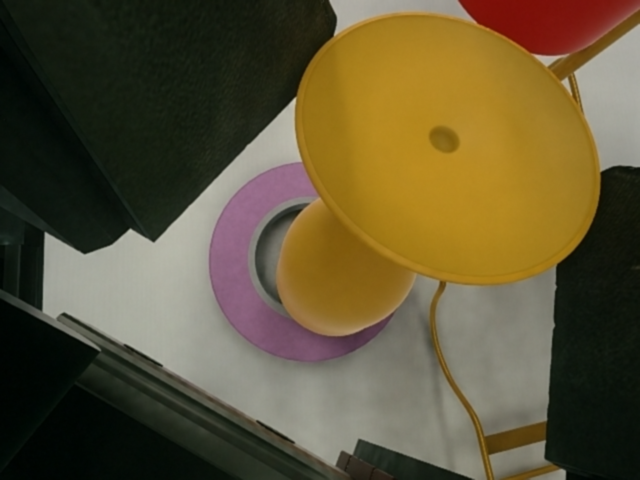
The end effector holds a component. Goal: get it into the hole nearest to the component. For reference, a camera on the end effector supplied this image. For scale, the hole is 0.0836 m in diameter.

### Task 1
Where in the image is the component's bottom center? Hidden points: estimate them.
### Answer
[334, 276]
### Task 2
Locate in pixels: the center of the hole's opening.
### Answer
[311, 257]
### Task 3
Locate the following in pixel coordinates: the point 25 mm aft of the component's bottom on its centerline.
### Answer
[340, 268]
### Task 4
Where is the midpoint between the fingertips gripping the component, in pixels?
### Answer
[474, 86]
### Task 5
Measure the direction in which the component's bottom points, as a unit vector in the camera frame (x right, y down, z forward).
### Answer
[-0.13, 0.32, 0.94]
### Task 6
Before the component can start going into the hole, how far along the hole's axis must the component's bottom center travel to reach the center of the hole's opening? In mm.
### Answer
Can't tell exactly when looking along the axis: roughly 0 to 24 mm. A look from the side would help.
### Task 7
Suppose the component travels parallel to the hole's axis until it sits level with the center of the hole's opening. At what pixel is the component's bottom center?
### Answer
[332, 276]
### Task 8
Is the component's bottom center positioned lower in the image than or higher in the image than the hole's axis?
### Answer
lower
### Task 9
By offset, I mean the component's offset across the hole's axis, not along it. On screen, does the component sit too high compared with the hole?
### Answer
No
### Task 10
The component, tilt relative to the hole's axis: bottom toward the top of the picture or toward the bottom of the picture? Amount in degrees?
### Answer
11° down
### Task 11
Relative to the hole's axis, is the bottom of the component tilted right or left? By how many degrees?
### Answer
2° left
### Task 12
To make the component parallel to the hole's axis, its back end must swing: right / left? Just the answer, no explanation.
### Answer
left
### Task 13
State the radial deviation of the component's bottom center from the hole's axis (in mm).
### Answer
20.9
